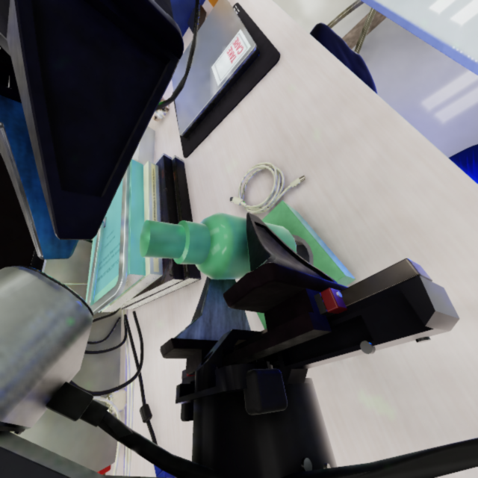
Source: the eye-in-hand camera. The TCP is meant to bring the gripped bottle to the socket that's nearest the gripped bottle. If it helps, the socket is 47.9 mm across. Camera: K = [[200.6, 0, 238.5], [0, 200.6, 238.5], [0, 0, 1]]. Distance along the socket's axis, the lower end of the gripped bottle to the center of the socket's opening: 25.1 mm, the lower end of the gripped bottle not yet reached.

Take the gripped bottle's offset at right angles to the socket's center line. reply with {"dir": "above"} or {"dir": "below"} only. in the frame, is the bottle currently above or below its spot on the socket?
{"dir": "above"}
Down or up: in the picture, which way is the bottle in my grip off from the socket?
up
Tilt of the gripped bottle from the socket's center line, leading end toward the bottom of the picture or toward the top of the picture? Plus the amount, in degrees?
up, 9°
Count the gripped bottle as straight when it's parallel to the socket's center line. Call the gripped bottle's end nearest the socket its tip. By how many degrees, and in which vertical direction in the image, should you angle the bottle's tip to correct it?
9° down
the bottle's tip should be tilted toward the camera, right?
no
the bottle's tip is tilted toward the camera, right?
yes
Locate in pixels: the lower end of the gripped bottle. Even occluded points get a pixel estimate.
(275, 251)
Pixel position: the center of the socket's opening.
(285, 260)
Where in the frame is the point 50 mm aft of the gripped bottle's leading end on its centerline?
(231, 247)
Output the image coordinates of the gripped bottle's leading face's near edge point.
(296, 259)
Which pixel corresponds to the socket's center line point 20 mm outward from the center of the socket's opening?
(275, 257)
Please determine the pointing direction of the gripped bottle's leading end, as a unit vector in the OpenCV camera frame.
[0.77, 0.11, 0.62]
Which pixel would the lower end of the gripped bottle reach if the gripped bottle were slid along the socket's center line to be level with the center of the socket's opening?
(288, 256)
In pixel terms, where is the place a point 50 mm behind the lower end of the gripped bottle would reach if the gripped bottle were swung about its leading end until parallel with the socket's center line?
(241, 239)
